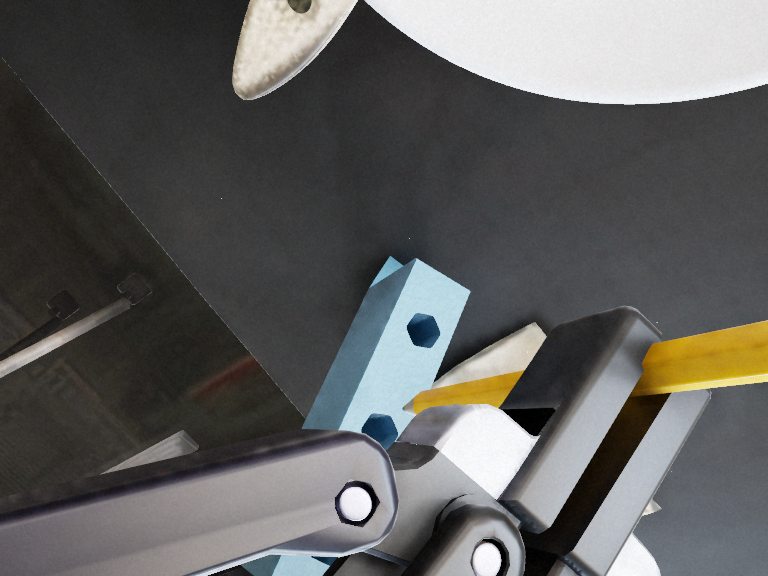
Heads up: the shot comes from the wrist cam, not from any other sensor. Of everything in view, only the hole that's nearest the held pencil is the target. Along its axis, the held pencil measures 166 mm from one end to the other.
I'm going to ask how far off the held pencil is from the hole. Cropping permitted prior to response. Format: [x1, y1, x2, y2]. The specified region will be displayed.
[310, 350, 450, 490]
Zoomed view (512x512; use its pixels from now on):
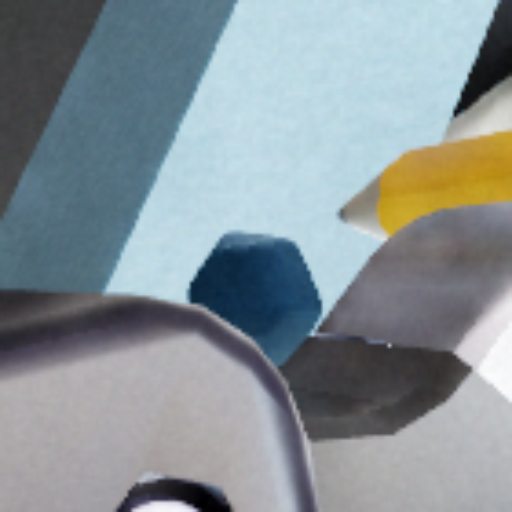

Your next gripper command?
Move the held pencil 5.8 mm toward the bottom of the picture. Then guide it straight in.

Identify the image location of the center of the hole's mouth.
(255, 300)

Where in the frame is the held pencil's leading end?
(342, 215)

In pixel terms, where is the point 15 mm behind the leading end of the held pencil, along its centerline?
(430, 201)

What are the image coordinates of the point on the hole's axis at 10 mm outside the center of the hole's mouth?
(301, 296)

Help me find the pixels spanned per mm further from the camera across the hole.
11.0

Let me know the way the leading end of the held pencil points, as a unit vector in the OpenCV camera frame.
[-0.39, 0.23, 0.89]

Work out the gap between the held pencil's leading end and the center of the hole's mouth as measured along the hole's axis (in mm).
21.5 mm

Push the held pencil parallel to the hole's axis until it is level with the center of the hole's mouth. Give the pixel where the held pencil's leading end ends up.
(241, 232)

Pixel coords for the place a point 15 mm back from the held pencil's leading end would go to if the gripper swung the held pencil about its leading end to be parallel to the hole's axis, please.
(427, 201)

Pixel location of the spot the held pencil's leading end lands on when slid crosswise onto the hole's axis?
(358, 291)
